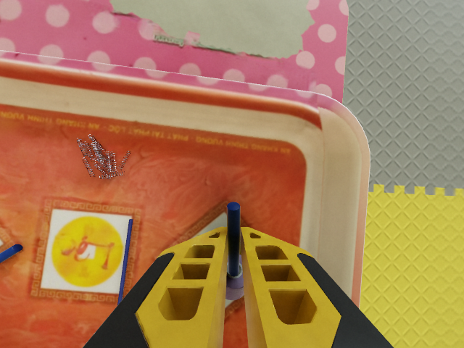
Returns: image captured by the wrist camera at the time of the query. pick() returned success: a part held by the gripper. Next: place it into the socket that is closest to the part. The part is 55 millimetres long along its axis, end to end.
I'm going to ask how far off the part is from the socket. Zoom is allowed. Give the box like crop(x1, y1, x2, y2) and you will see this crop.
crop(180, 210, 280, 310)
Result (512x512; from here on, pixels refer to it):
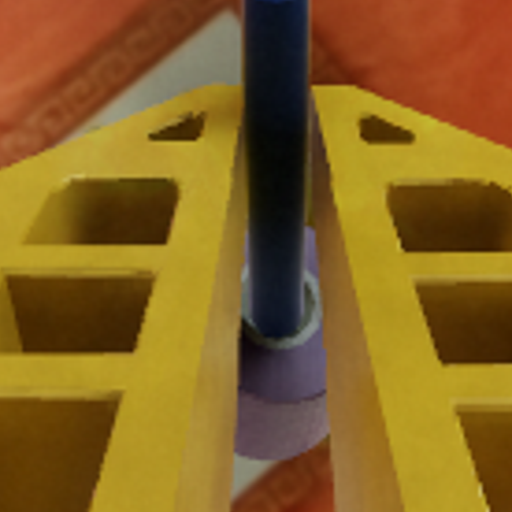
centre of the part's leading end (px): (276, 311)
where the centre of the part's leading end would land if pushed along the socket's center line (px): (275, 318)
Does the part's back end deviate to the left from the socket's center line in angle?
yes
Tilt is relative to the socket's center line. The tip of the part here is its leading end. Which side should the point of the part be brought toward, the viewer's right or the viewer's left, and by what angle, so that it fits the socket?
The viewer's left, 7°
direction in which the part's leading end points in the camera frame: [0.01, 0.88, 0.48]
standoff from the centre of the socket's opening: 1.6 mm
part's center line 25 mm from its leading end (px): (276, 182)
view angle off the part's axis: 30°
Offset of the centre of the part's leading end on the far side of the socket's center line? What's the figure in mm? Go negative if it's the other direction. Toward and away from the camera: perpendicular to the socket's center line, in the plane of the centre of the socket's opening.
-2.5
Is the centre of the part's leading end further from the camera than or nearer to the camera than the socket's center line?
nearer
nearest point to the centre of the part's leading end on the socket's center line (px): (278, 292)
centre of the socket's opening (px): (276, 299)
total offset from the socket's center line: 2.5 mm
